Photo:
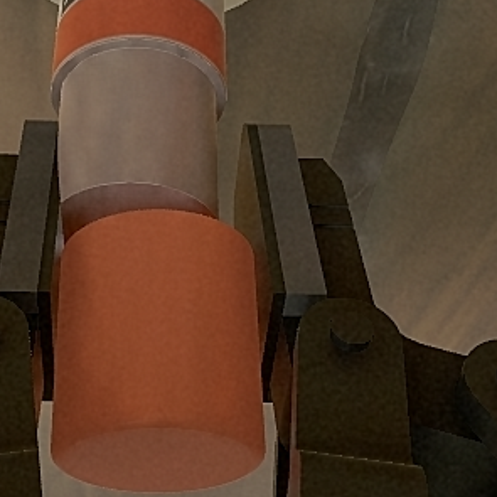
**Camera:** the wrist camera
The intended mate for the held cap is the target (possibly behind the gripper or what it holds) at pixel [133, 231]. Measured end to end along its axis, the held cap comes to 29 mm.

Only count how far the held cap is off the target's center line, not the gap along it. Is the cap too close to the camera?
No.
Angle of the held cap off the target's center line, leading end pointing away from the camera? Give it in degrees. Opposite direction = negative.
0.0
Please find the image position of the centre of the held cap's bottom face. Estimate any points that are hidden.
(157, 261)
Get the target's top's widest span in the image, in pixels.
172 px
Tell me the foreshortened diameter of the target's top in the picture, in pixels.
91 px
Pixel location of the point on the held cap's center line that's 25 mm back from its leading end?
(158, 434)
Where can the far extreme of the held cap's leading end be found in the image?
(155, 306)
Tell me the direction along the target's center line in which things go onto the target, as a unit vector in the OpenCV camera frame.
[0.02, -0.82, 0.57]
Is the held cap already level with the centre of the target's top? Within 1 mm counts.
no
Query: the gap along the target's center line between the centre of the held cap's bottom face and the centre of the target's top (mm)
3 mm
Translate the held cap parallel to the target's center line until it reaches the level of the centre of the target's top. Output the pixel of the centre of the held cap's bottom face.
(157, 242)
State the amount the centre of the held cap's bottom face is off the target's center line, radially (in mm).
4 mm
